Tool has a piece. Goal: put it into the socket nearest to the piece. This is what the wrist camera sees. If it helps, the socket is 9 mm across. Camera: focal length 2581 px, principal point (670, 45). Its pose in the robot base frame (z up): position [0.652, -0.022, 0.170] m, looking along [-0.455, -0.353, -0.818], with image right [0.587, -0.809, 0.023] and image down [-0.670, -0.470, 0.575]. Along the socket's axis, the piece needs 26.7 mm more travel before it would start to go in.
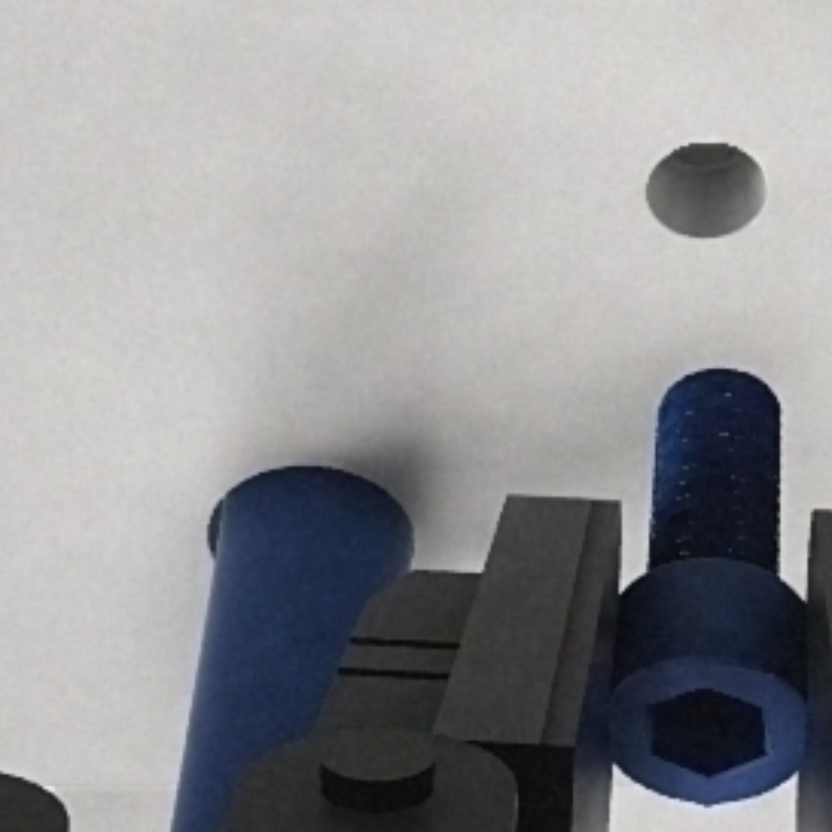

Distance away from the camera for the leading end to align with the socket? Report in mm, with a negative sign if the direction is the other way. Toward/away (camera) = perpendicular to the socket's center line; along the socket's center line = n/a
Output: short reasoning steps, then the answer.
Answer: Leading end at (719, 409), socket at (706, 191)
Gap along the axis ≈ 26.7 mm
Pushed straight in, it lands at (706, 166)
Its miss has a component of 25.6 px toward the camera
Scale that way ≈ 10.33 px/mm
Offset = 25.6 / 10.33 = 2.5 mm
So: 2.5

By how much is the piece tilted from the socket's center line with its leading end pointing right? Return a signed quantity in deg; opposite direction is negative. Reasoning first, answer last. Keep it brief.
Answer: Leading end at (719, 409)
20 mm back along its center line: (711, 627)
If it were straight, that would be at (732, 635)
The difference has a component of 20.5 px left
At about 16.37 px/mm, that's 20.5 / 16.37 = 1.3 mm
Its back end leans asin(1.3 / 20) = 4° that way, so its leading end points right
So: 4

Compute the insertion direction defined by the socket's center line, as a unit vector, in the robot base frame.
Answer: [0.00, 0.00, -1.00]

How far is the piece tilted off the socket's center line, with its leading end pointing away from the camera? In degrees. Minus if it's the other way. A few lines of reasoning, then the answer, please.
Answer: Leading end at (719, 409)
20 mm back along its center line: (711, 627)
If it were straight, that would be at (732, 635)
The difference has a component of 7.5 px toward the camera
At about 11.24 px/mm, that's 7.5 / 11.24 = 0.7 mm
Its back end leans asin(0.7 / 20) = 2° that way, so its leading end points away from the camera
So: 2

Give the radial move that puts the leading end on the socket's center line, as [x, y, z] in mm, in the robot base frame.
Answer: [-2.0, -1.5, 0.0]

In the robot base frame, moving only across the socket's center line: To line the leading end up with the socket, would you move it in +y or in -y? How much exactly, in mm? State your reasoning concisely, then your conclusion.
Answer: Move right ≈ -0.1 mm, along [0.63, -0.78, 0.00]
Move away from the camera ≈ 2.5 mm, along [-0.78, -0.63, 0.00]
y: -0.1 × -0.78 + 2.5 × -0.63 = -1.5 mm
So: -y, 1.5 mm

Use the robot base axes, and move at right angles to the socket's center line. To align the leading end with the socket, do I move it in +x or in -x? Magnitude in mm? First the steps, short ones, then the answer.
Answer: Move right ≈ -0.1 mm, along [0.63, -0.78, 0.00]
Move away from the camera ≈ 2.5 mm, along [-0.78, -0.63, 0.00]
x: -0.1 × 0.63 + 2.5 × -0.78 = -2.0 mm
So: -x, 2.0 mm
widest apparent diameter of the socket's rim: 119 px
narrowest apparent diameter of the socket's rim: 93 px
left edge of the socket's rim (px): (647, 195)
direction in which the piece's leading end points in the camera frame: [0.04, -0.55, 0.83]
